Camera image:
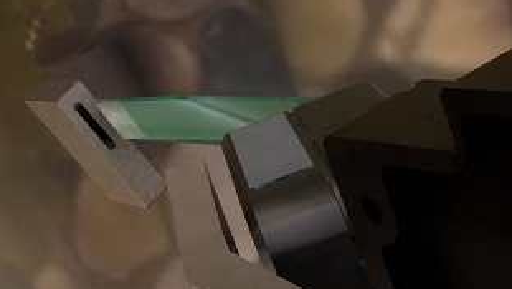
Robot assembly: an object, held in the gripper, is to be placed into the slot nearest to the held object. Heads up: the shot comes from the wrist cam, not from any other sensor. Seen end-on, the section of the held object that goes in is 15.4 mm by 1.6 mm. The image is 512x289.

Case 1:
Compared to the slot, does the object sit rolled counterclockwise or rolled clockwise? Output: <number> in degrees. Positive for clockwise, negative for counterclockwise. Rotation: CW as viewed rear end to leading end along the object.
+1.6
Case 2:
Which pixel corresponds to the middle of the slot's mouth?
(94, 126)
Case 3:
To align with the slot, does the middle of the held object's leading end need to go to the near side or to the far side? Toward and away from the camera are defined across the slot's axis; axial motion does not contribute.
Near side
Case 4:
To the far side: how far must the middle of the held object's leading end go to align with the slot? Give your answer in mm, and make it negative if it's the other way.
-3.3
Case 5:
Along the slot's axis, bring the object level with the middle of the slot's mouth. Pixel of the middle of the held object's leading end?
(105, 118)
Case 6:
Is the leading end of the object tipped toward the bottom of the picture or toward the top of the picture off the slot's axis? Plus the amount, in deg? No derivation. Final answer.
1.3 degrees down
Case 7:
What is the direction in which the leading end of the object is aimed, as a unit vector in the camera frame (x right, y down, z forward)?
[-0.53, 0.07, 0.84]
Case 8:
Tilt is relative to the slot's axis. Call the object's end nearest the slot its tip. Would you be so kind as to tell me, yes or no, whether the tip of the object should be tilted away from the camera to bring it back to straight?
Yes
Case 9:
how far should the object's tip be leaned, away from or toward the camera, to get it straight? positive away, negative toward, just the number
+3.2°
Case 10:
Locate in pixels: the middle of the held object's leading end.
(109, 118)
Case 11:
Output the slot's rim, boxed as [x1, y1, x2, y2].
[77, 105, 112, 146]
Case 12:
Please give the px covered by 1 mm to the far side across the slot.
3.1
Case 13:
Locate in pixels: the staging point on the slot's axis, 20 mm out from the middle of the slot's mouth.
(121, 128)
